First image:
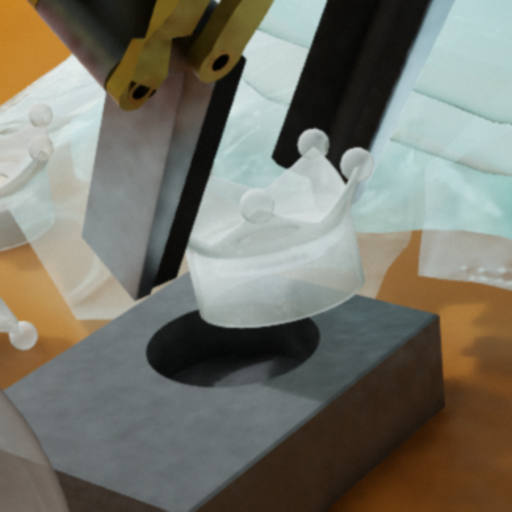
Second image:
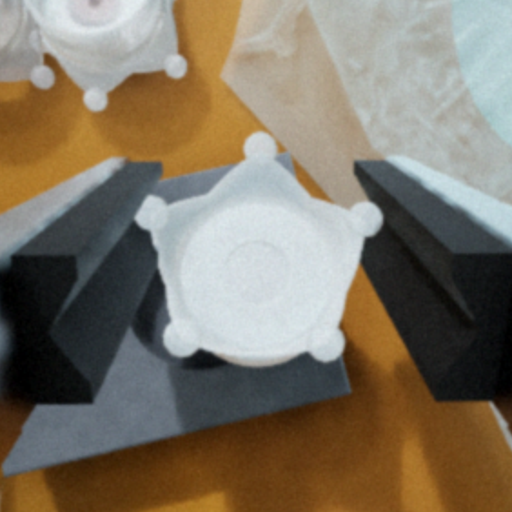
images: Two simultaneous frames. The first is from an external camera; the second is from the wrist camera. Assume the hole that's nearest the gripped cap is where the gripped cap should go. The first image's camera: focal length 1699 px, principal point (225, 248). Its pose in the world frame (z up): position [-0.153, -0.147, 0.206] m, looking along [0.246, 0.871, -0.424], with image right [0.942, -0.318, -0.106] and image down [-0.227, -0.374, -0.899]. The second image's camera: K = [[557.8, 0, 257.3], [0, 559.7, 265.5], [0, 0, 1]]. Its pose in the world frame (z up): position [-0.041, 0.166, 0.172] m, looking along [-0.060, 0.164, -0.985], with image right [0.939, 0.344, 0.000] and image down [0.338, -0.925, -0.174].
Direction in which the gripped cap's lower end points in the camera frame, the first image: [0.22, 0.93, 0.28]

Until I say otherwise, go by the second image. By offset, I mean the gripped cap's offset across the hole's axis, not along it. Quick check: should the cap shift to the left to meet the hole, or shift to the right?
It should shift to the left.
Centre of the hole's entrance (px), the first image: (232, 342)
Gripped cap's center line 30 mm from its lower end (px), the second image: (257, 245)

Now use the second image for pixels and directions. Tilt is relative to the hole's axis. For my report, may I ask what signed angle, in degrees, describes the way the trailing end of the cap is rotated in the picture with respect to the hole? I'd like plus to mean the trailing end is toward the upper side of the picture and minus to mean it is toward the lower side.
+10°

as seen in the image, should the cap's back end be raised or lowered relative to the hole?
it should be lowered.
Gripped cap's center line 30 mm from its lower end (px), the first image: (254, 171)
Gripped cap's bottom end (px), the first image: (282, 295)
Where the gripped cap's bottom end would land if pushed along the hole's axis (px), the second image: (257, 293)
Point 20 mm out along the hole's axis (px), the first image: (223, 263)
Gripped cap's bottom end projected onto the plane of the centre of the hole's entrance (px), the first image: (284, 317)
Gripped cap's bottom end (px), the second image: (257, 291)
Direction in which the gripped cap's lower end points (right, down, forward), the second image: [0.00, 0.35, 0.94]
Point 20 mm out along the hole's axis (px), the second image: (189, 283)
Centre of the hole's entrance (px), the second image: (198, 293)
